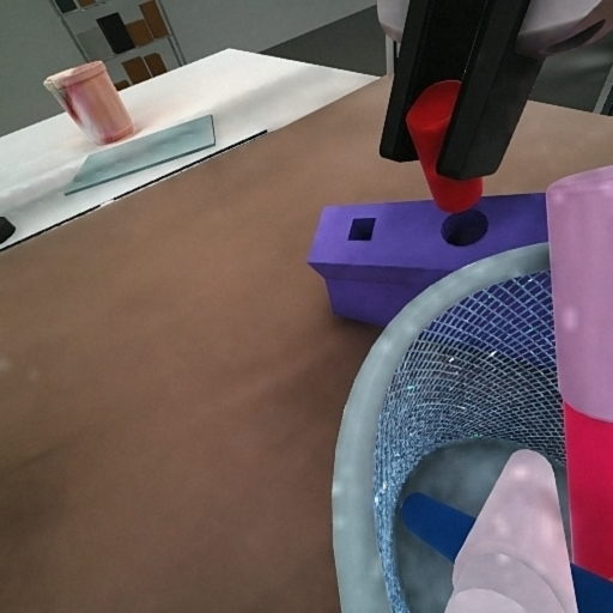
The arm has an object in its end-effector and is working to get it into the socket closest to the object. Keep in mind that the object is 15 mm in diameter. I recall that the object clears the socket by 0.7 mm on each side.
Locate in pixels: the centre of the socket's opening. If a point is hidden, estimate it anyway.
[463, 227]

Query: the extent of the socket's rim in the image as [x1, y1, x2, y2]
[441, 208, 488, 246]

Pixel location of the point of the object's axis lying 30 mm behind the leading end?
[443, 132]

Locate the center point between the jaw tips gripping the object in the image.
[436, 162]

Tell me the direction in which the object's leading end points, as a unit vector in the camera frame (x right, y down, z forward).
[0.52, 0.28, 0.81]

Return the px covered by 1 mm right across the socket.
2.9

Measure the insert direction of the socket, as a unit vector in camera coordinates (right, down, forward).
[0.49, 0.33, 0.81]

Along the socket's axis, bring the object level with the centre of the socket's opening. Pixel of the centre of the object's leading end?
[462, 223]

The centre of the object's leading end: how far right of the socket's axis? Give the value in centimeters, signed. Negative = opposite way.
0.0

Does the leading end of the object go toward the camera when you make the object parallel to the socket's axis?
yes

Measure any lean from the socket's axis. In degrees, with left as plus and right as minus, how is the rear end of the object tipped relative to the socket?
+2°

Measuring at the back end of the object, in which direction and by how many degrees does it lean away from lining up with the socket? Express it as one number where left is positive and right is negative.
+2°

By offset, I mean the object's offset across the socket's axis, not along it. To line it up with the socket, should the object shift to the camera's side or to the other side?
the camera's side
